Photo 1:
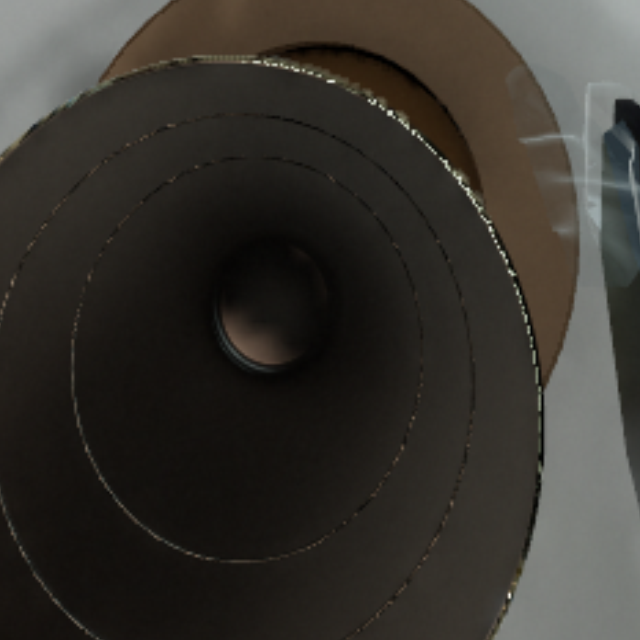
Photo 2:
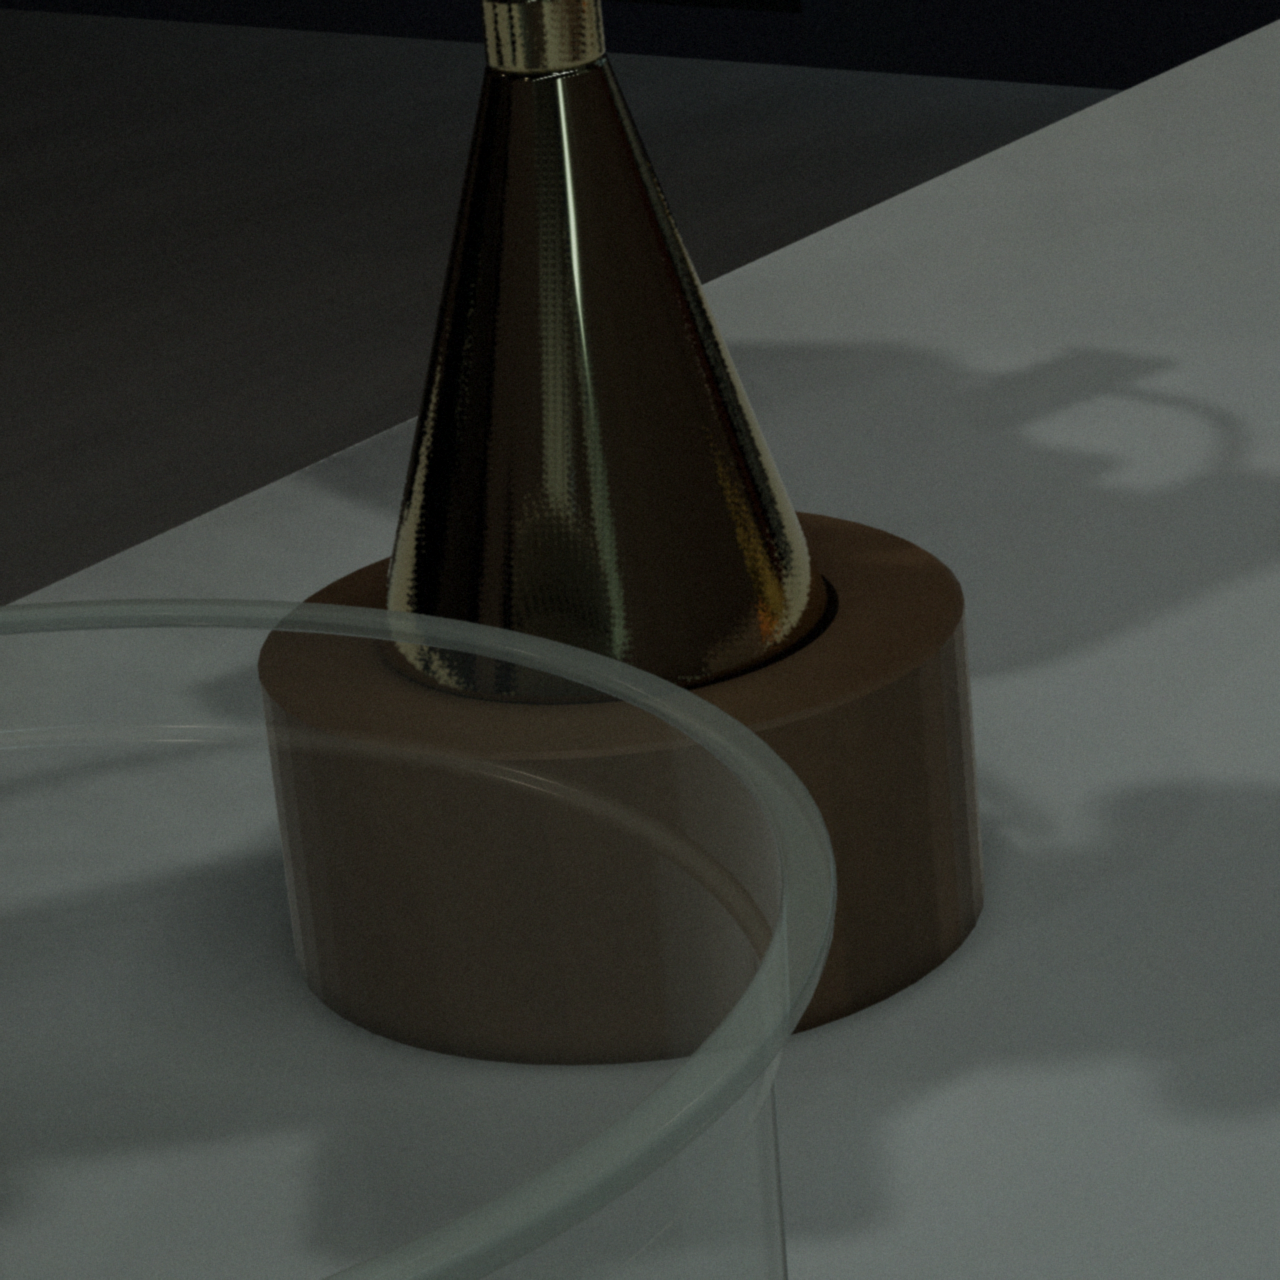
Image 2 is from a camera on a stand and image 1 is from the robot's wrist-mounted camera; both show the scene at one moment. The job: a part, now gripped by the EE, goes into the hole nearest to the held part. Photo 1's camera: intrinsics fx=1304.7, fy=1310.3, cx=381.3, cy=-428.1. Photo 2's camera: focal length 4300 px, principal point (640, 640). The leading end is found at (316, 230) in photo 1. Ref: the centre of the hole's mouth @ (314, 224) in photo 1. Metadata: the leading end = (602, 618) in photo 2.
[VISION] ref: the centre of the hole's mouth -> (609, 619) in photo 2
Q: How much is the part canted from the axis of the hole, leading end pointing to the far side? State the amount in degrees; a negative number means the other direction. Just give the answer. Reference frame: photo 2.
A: 1
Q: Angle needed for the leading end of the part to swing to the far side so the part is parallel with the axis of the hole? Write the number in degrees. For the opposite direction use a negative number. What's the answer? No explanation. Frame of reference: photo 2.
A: -1
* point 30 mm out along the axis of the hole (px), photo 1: (299, 245)
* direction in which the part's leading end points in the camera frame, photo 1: [0.01, 0.37, 0.93]
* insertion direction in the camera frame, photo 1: [0.02, 0.37, 0.93]
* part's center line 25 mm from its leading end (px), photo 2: (581, 412)
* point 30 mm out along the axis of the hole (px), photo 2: (584, 372)
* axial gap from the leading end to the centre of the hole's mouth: 0 mm
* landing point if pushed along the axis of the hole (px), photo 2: (602, 621)
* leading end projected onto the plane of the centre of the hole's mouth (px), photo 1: (316, 230)
